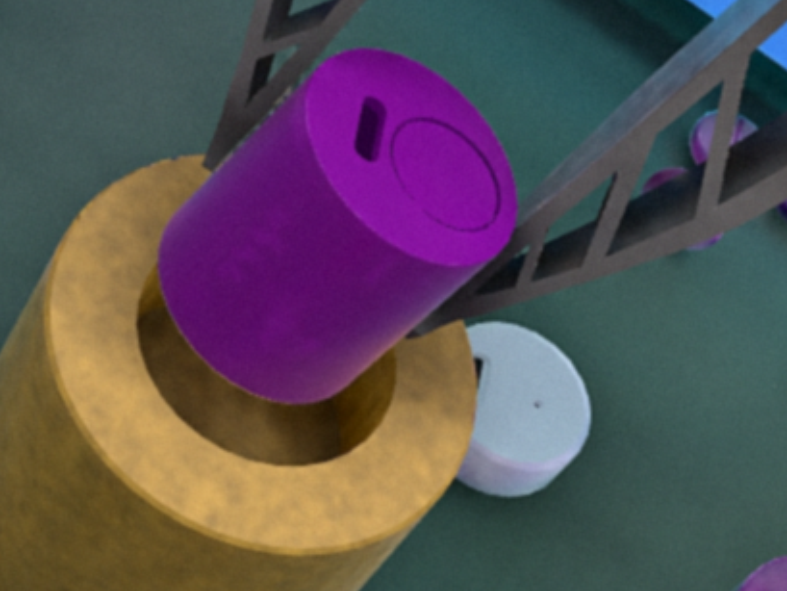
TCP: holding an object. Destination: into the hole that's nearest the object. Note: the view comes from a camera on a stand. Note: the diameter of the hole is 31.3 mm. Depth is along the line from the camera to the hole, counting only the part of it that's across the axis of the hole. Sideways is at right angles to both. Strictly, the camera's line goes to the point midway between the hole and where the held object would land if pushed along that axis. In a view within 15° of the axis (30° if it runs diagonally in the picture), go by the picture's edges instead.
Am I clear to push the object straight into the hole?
No. Tilt the object's upper end 9.3° to the left and 9.0° toward the viewer, pivoting on its bottom. Shift the object 3.5 mm to the right. Then push it straight in.
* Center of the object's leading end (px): [261, 298]
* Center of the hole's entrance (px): [268, 342]
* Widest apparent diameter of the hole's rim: 275 px
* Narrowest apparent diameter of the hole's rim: 221 px
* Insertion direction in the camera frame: [-0.40, 0.55, 0.74]
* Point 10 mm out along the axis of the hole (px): [299, 298]
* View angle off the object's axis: 47.0°
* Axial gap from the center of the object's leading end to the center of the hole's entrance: 5.5 mm
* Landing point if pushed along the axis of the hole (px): [245, 322]
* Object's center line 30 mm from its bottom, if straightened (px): [360, 152]
